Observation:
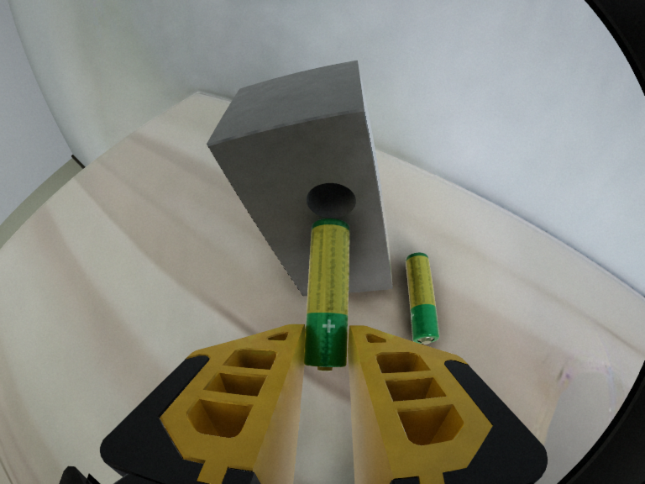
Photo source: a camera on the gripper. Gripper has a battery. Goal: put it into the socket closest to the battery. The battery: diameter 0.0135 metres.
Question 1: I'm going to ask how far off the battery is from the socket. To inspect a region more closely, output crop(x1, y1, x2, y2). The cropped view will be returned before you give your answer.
crop(180, 150, 440, 410)
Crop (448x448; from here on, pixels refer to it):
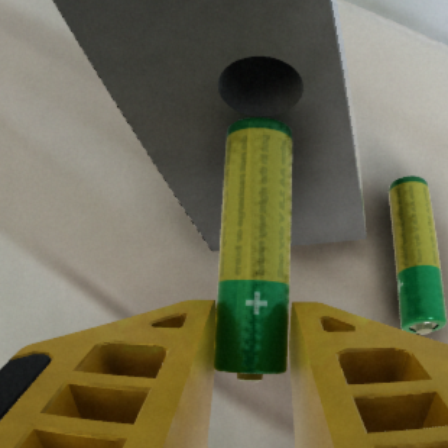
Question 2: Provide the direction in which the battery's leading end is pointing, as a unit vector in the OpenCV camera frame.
[0.04, -0.93, 0.36]
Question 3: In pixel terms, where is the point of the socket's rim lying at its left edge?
[217, 86]
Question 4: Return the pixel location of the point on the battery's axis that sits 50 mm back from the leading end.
[249, 377]
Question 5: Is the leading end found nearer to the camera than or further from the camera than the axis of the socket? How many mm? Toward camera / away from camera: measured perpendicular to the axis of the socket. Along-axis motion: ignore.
Further, 9.4 mm
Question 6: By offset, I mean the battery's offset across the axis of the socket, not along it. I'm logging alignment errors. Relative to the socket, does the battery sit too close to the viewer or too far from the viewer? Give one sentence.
It sits too far from the viewer.
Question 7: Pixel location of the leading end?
[259, 127]
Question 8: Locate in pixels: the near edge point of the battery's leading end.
[260, 113]
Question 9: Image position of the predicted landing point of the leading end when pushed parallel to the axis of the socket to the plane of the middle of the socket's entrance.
[260, 119]
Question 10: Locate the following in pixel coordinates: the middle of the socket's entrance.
[260, 88]
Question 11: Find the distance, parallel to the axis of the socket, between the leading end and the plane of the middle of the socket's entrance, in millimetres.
2.3 mm
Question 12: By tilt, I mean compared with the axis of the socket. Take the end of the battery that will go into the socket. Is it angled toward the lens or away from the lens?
Toward the lens
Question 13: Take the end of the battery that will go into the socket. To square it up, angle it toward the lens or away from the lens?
Away from the lens
